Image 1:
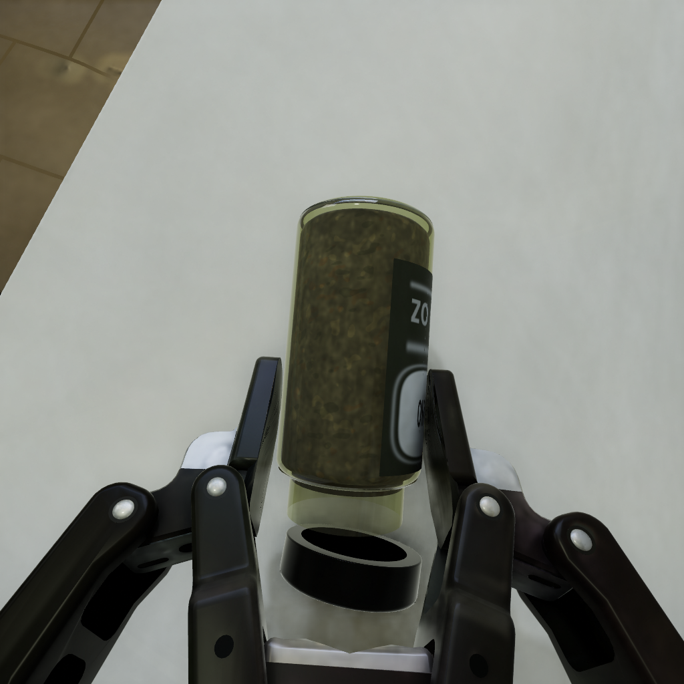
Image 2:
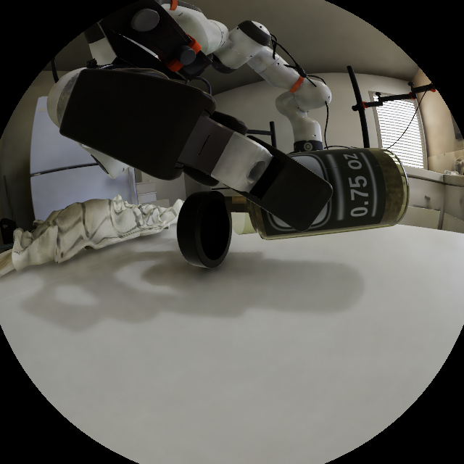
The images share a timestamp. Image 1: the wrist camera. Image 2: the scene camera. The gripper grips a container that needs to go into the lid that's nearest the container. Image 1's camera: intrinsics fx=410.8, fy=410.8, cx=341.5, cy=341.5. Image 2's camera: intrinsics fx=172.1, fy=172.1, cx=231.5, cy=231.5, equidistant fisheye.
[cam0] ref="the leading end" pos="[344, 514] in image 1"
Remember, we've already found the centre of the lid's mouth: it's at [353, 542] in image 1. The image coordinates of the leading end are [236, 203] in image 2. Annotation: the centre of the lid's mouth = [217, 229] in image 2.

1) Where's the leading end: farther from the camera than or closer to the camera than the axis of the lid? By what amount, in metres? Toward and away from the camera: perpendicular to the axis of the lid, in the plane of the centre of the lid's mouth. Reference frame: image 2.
farther, 0.0023 m
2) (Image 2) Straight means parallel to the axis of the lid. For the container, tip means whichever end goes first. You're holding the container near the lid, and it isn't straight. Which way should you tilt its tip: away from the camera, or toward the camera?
away
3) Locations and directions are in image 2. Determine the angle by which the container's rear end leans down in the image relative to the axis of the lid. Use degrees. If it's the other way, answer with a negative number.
-9
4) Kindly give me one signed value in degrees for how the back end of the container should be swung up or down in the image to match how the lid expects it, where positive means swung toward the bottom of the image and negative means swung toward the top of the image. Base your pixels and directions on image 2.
+9°
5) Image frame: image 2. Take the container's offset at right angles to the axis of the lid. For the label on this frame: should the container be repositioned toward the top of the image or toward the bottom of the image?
Bottom
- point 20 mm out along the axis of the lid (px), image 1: [363, 479]
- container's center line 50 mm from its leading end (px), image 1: [356, 349]
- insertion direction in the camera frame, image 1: [-0.18, 0.96, -0.22]
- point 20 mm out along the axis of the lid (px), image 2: [250, 231]
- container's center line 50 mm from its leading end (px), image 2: [326, 191]
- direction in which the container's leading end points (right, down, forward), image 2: [-0.94, 0.10, 0.33]
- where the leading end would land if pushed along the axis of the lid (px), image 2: [219, 204]
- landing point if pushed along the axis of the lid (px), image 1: [338, 551]
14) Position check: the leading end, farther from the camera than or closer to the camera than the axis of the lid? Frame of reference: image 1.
closer
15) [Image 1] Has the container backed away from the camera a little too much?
No
